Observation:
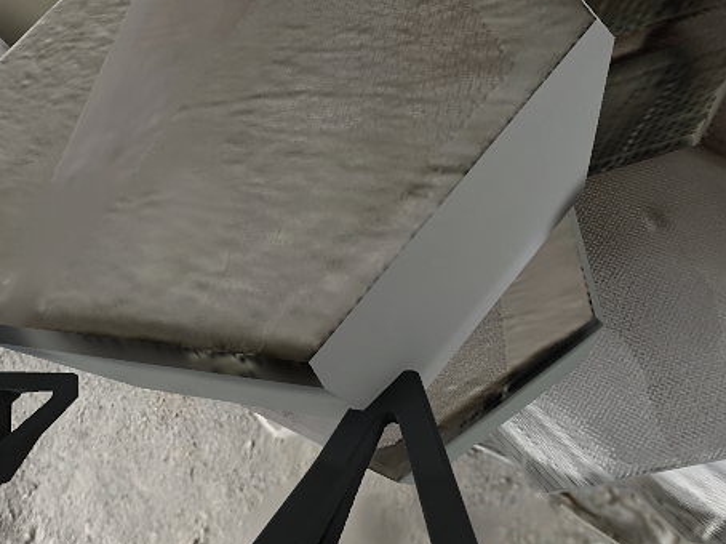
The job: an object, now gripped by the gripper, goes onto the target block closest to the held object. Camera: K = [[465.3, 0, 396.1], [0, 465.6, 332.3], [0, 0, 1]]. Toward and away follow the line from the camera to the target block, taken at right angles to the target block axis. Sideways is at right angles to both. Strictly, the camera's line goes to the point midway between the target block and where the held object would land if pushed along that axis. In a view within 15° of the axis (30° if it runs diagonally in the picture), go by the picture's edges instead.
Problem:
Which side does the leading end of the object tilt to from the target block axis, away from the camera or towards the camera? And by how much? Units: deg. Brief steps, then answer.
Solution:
If it were straight, the object would be seen about 42° from end-on
It's seen about 43° from end-on
Its back end leans 43 - 42 = 1° away from the camera, so its leading end points towards the camera
So: towards, 1 deg

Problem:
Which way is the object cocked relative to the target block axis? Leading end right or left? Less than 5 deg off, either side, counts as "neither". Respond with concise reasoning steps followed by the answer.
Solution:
Leading end at (316, 193)
50 mm back along its center line: (259, 110)
If it were straight, that would be at (263, 109)
The difference has a component of 3.4 px left
At about 2.79 px/mm, that's 3.4 / 2.79 = 1.2 mm
Its back end leans asin(1.2 / 50) = 1° that way, so its leading end points right
So: neither

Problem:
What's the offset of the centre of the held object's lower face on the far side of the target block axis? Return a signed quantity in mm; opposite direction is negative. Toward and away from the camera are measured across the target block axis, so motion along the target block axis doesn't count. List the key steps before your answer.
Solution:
Leading end at (316, 193), target block at (374, 247)
Gap along the axis ≈ 33.2 mm
Pushed straight on, it lands at (339, 232)
Its miss has a component of 30.7 px away from the camera
Scale that way ≈ 1.63 px/mm
Offset = 30.7 / 1.63 = 18.8 mm
So: 18.8

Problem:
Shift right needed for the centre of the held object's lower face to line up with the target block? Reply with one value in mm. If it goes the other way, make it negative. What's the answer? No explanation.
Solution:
11.6
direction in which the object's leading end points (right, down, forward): [0.24, 0.33, 0.91]
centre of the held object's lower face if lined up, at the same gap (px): (355, 209)
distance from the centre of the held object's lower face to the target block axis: 22.1 mm
